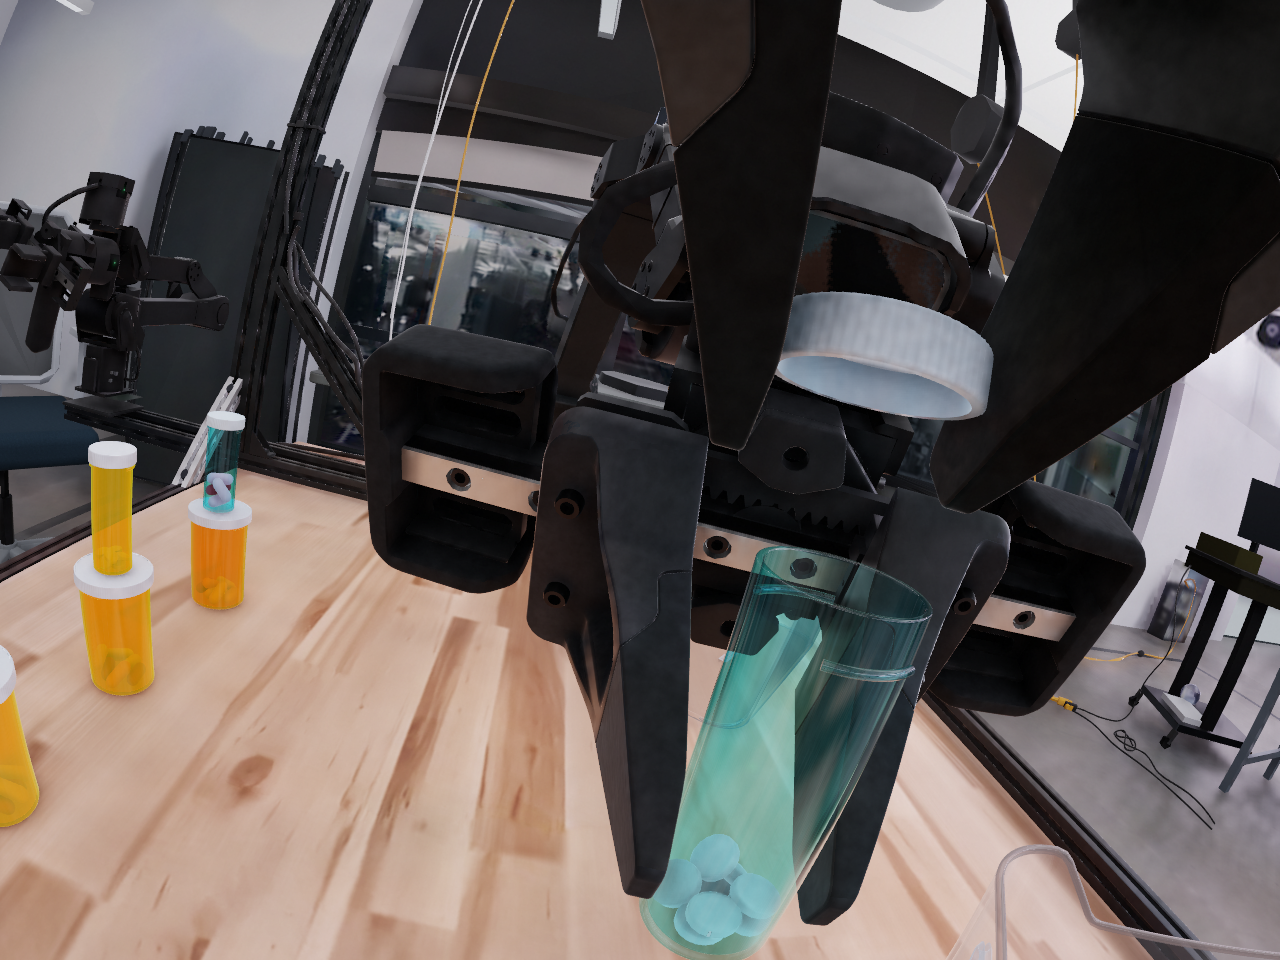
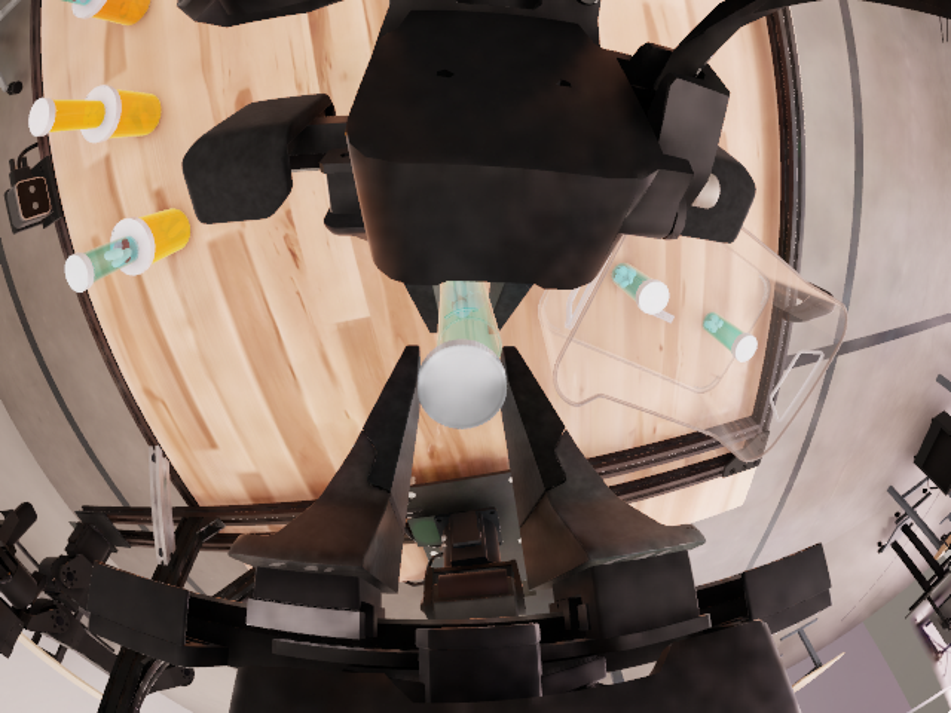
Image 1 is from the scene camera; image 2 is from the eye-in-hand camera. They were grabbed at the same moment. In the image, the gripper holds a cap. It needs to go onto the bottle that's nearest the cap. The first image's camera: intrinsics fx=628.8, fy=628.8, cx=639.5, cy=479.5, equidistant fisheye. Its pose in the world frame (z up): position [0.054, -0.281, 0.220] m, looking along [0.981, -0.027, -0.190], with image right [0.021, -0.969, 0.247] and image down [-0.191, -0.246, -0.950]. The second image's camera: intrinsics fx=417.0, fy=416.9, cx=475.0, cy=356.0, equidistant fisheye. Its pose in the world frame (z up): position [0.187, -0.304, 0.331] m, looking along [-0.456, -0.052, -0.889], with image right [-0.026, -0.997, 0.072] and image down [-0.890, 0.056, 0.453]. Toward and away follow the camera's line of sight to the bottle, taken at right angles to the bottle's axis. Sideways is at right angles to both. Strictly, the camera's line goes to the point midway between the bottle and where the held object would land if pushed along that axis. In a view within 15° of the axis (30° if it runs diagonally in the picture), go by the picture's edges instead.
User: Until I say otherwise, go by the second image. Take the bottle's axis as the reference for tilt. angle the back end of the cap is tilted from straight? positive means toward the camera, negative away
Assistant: +10°
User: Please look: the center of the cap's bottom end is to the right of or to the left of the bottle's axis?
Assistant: left
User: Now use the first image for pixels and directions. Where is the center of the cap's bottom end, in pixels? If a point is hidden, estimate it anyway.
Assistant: [873, 389]
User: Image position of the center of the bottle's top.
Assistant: [846, 579]
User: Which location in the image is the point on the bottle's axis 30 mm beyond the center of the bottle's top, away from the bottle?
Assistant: [918, 335]
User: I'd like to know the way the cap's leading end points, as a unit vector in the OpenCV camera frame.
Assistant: [-0.24, 0.97, 0.01]
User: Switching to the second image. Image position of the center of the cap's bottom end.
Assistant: [461, 381]
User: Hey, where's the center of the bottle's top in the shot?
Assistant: [469, 347]
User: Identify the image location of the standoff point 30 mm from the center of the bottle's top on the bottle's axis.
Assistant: [475, 393]
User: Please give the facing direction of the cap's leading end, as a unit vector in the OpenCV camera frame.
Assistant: [-0.06, -0.29, 0.96]
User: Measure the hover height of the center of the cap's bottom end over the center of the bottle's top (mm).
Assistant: 22 mm
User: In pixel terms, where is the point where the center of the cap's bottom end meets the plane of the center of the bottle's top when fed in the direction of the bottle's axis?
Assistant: [458, 348]
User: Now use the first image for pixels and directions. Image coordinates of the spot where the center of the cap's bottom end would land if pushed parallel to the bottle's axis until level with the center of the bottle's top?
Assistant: [818, 572]
